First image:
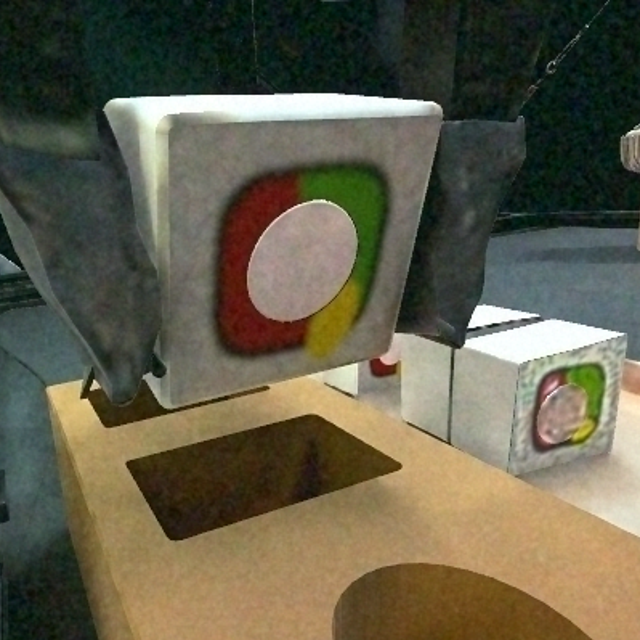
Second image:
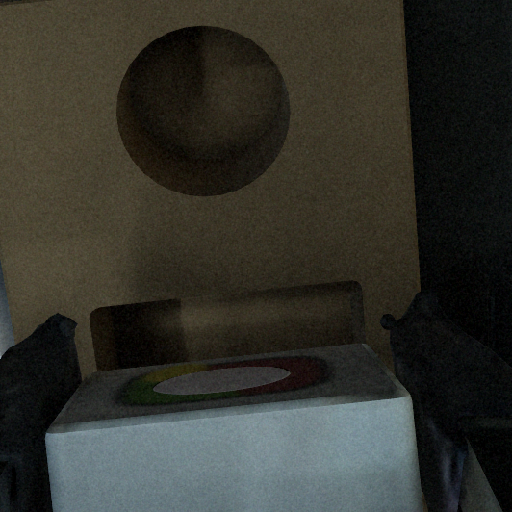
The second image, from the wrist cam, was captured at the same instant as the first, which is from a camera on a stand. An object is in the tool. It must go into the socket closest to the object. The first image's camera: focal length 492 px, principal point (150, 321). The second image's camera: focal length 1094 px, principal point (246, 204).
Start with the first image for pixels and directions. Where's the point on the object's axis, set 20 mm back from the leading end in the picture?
(258, 226)
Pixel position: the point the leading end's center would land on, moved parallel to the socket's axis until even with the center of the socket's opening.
(256, 465)
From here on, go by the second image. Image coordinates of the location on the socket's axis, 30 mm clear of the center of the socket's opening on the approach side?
(235, 472)
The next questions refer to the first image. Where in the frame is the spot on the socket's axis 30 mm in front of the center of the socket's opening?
(246, 290)
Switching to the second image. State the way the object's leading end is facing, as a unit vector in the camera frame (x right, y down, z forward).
[-0.01, -0.02, 1.00]
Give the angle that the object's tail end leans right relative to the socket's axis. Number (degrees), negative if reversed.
-1
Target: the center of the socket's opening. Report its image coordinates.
(232, 368)
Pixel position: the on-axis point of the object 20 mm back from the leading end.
(234, 475)
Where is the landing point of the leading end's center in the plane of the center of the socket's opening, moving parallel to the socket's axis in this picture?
(233, 368)
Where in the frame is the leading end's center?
(235, 435)
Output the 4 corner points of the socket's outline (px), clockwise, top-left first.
(87, 307), (361, 279), (372, 427), (109, 454)
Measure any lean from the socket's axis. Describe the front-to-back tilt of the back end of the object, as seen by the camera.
Leaning toward the camera
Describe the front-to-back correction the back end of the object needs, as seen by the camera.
Leaning away from the camera
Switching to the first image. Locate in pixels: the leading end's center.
(249, 348)
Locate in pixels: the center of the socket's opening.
(256, 464)
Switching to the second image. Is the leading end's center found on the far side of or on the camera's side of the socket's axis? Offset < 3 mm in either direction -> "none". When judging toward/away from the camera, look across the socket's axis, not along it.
none
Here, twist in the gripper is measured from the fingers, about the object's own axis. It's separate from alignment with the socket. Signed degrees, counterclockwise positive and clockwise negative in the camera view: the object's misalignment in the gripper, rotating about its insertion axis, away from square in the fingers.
3°
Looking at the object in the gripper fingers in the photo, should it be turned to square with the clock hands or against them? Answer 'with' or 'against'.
with
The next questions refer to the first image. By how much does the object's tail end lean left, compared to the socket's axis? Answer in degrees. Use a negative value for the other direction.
-7
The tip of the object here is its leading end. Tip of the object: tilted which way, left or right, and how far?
7° to the left
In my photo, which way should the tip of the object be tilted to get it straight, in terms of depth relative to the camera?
Toward the camera
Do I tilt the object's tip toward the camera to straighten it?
Yes.
